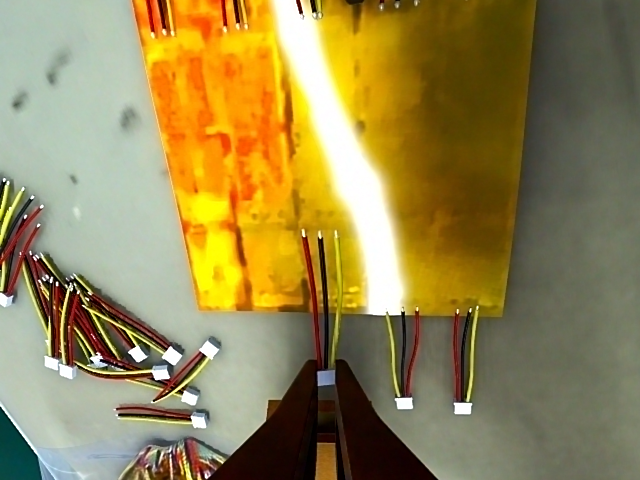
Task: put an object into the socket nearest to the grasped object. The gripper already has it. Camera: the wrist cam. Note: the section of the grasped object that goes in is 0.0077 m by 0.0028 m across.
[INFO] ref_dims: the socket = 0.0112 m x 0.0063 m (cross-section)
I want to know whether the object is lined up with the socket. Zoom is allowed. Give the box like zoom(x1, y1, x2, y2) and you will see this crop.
zoom(240, 270, 420, 450)
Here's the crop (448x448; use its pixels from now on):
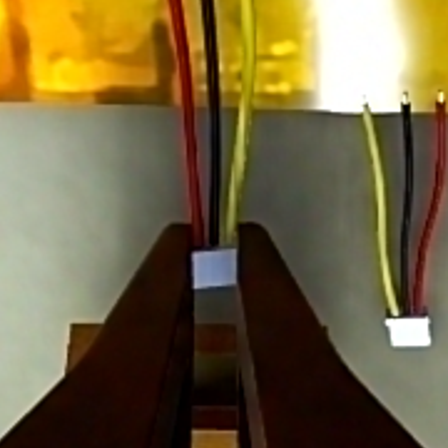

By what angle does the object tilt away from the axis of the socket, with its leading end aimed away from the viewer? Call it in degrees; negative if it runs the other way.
-9

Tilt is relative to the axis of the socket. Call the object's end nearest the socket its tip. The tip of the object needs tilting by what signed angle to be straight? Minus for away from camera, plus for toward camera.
-9°

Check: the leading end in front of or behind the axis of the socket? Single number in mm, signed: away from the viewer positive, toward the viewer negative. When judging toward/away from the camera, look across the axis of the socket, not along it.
+5

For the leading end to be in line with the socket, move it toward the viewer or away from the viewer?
toward

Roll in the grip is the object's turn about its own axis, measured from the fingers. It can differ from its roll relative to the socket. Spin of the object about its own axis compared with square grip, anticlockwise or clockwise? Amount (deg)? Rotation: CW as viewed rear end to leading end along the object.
9° anticlockwise

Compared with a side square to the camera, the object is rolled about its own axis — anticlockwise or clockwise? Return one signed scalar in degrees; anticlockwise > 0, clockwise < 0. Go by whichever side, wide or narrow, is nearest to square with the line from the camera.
+9

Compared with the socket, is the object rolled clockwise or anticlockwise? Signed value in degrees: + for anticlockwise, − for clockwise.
+7

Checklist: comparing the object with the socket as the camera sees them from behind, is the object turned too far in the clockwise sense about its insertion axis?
No

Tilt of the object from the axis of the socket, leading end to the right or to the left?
right

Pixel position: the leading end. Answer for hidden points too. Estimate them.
[212, 279]

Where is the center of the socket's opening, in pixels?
[207, 380]

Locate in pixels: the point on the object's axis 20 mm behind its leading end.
[216, 153]

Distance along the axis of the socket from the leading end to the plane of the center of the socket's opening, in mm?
15 mm

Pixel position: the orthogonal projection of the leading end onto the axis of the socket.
[211, 316]

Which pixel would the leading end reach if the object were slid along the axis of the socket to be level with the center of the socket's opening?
[208, 343]
